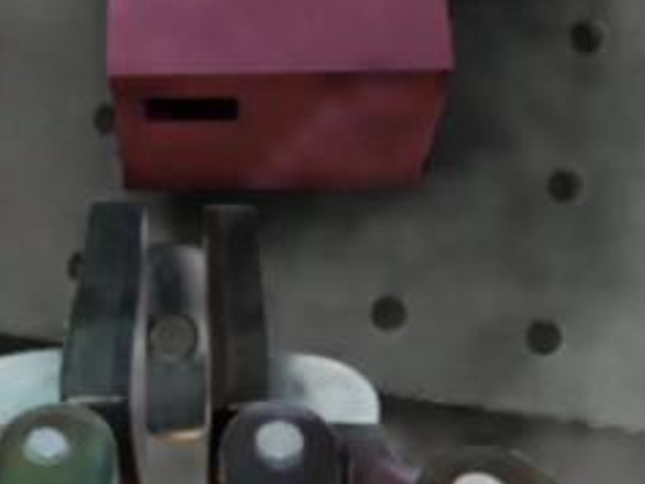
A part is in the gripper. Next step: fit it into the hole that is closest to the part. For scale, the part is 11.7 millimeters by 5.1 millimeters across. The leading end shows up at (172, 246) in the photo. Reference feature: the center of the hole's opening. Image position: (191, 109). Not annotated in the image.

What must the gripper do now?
Tilt the part's back end 8.2° towards the camera, pivoting on its leading end. Shift the part 3 mm right and 3 mm towards the camera. Then slide it straight in.
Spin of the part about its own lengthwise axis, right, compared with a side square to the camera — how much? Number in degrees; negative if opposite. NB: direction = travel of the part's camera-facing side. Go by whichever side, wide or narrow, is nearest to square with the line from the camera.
-1.5
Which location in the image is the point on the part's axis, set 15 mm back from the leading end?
(173, 356)
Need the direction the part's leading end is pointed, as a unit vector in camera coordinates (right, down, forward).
[0.00, -0.94, 0.33]
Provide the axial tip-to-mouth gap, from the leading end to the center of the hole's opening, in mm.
20
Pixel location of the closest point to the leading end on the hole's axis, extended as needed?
(192, 237)
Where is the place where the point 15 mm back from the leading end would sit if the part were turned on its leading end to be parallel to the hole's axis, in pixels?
(172, 352)
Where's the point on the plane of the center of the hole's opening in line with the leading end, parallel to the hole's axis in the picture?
(172, 120)
